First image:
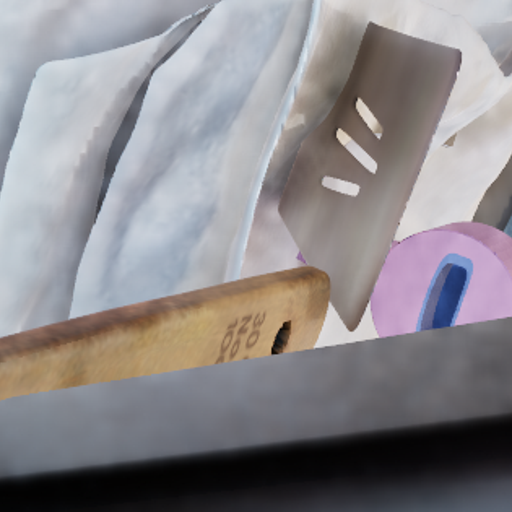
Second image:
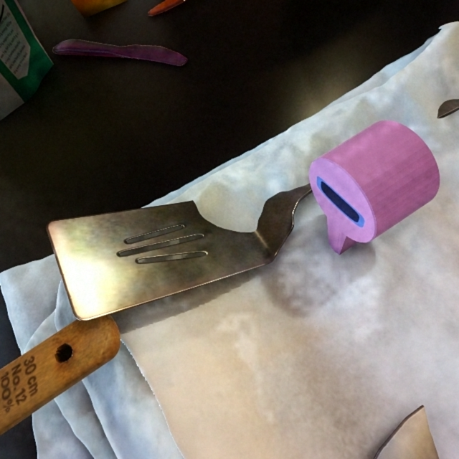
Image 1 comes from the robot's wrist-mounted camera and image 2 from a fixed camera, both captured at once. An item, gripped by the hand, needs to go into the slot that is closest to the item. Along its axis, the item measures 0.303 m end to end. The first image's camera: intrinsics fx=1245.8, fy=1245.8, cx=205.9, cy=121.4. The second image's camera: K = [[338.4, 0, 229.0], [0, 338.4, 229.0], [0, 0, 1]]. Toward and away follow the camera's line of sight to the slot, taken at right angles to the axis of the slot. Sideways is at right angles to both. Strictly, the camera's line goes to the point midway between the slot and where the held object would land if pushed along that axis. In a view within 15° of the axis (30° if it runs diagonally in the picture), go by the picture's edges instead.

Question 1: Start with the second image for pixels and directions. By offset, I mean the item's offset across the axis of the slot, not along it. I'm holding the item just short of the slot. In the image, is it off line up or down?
up
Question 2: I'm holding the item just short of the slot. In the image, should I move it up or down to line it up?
down
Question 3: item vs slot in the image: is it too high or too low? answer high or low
high
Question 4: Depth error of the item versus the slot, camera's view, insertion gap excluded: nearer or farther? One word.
farther
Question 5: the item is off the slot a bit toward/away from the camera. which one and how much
away, 7.9 mm
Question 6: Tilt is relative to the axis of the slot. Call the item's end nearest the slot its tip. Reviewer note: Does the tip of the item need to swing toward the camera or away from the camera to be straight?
The tip needs to swing 2° away from the camera.
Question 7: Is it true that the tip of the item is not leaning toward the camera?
No
